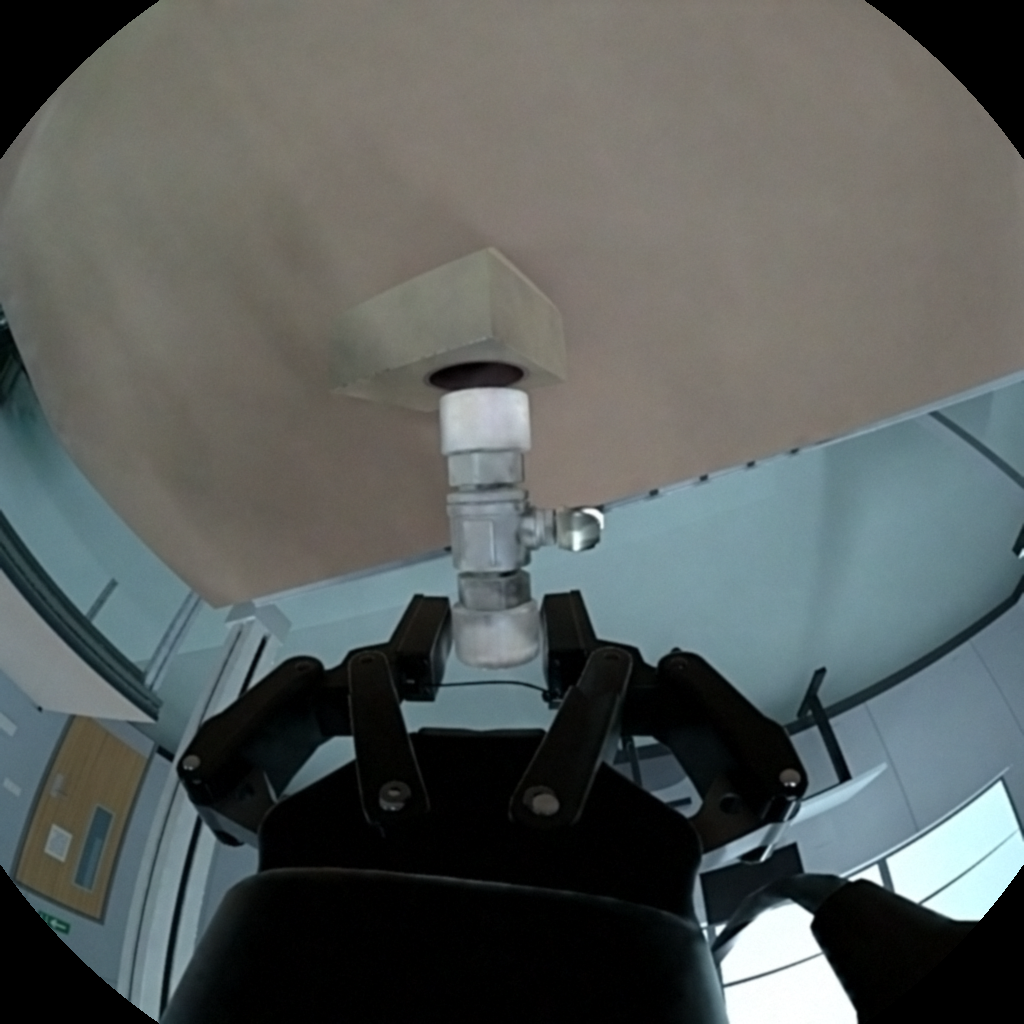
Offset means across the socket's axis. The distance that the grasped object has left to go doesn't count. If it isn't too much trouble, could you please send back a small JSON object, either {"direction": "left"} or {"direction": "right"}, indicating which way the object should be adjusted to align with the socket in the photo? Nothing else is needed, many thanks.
{"direction": "left"}

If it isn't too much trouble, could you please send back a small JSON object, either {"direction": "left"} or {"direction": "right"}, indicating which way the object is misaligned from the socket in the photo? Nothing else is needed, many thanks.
{"direction": "right"}

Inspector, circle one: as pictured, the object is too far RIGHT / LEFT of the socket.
Right

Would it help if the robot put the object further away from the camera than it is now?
No

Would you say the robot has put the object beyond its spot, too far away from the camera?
Yes

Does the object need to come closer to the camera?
Yes.

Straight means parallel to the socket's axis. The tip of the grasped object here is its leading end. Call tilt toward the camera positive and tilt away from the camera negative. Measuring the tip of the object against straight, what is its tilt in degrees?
+2°
